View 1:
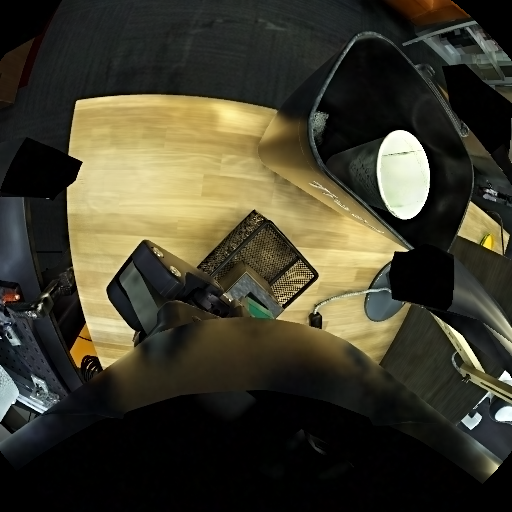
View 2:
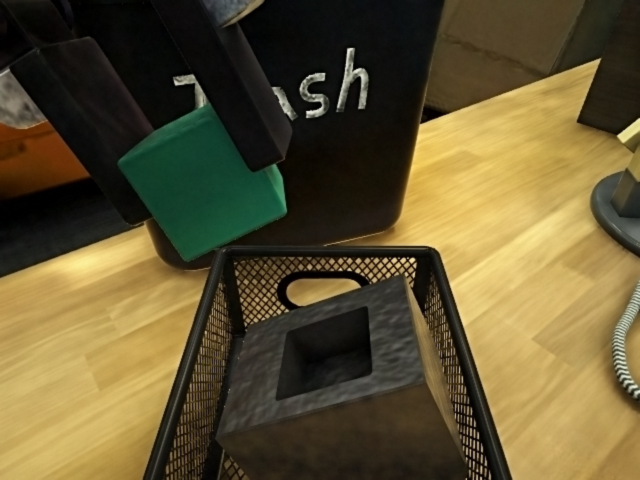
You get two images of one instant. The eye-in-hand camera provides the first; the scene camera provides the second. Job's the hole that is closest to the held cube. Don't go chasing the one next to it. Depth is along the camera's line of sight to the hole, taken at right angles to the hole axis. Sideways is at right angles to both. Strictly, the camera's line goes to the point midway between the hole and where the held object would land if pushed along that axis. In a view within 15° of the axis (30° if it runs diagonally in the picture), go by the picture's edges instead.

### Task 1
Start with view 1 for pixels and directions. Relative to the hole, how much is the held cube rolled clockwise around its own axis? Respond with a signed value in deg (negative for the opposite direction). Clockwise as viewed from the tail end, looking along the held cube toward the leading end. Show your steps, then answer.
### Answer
Across its leading end, its midline runs from [238, 307] to [263, 324]
Matched to the hole, that would run from [240, 305] to [261, 326]
So it's rolled about 10° counterclockwise
So: -10
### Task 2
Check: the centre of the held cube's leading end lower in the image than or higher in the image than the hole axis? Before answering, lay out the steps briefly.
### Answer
Leading end at [250, 316], hole at [250, 309]
Gap along the axis ≈ 44.6 mm
Pushed straight in, it lands at [250, 305]
Its miss has a component of 3.6 px up in the image
Scale that way ≈ 0.94 px/mm
Offset = 3.6 / 0.94 = 3.8 mm
So: higher
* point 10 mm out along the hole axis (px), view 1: [250, 311]
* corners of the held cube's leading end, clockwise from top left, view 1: [246, 295], [272, 312], [254, 335], [229, 319]
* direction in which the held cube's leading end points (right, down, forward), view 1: [-0.02, 0.02, 1.00]
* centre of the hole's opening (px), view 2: [324, 350]
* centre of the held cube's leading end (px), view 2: [239, 217]
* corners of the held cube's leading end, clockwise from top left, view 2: [200, 219], [284, 179], [288, 215], [184, 264]
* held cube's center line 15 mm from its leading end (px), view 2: [206, 164]
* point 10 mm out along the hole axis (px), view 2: [309, 324]
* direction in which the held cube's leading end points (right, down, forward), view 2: [0.42, 0.80, 0.44]
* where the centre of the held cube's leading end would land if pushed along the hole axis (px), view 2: [316, 345]
